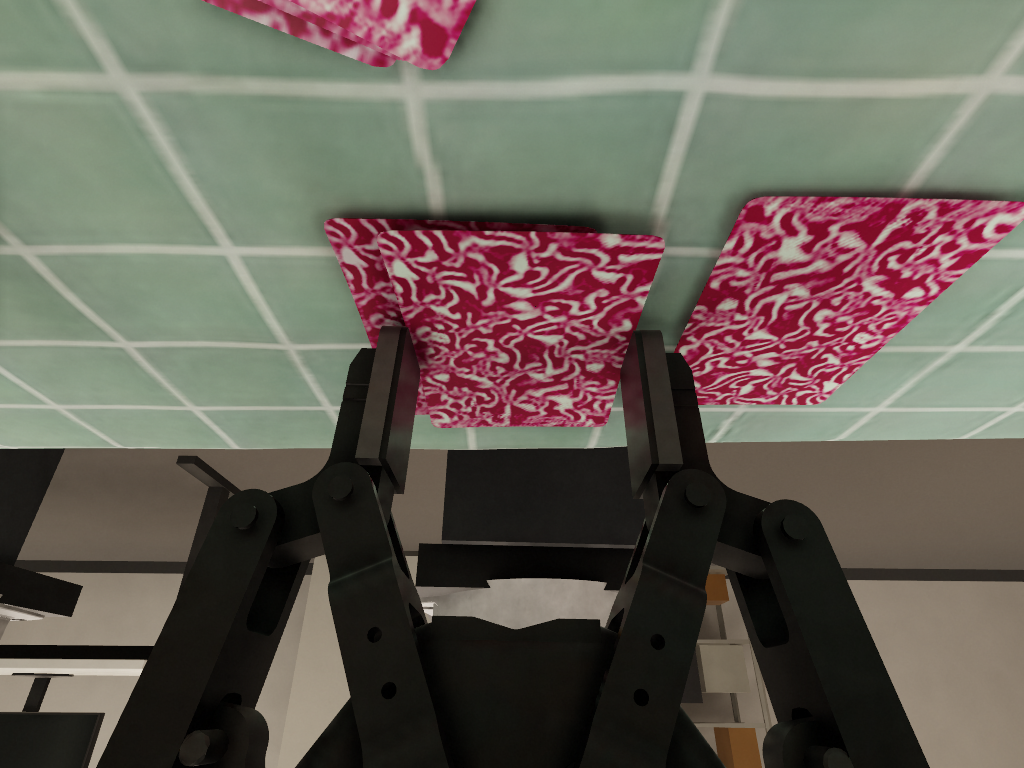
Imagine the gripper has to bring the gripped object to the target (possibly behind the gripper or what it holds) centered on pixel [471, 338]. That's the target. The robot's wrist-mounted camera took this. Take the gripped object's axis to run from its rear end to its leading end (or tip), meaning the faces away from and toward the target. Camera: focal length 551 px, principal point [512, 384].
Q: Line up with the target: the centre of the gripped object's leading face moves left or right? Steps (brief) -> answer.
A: Leading end at [520, 346], target at [471, 338]
Gap along the axis ≈ 4.4 mm
Pushed straight on, it lands at [520, 332]
Its miss has a component of 48.4 px right
Scale that way ≈ 3.74 px/mm
Offset = 48.4 / 3.74 = 12.9 mm
So: Left

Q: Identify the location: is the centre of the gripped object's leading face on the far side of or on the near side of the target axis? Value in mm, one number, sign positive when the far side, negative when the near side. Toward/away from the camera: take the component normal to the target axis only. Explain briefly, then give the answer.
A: Leading end at [520, 346], target at [471, 338]
Gap along the axis ≈ 4.4 mm
Pushed straight on, it lands at [520, 332]
Its miss has a component of 7.0 px to the near side
Scale that way ≈ 2.13 px/mm
Offset = 7.0 / 2.13 = 3.3 mm
So: -3.3

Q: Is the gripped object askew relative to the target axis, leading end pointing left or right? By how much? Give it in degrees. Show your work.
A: Leading end at [520, 346]
10 mm back along its center line: [520, 379]
If it were straight, that would be at [520, 379]
The difference has a component of 0.4 px left
At about 3.96 px/mm, that's 0.4 / 3.96 = 0.1 mm
Its rear end leans asin(0.1 / 10) = 1° that way, so its leading end points right
So: 1° right

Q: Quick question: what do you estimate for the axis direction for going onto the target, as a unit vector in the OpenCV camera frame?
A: [0.01, -0.87, 0.49]

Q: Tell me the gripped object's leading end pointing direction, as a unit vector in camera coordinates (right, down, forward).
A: [0.02, -0.87, 0.50]
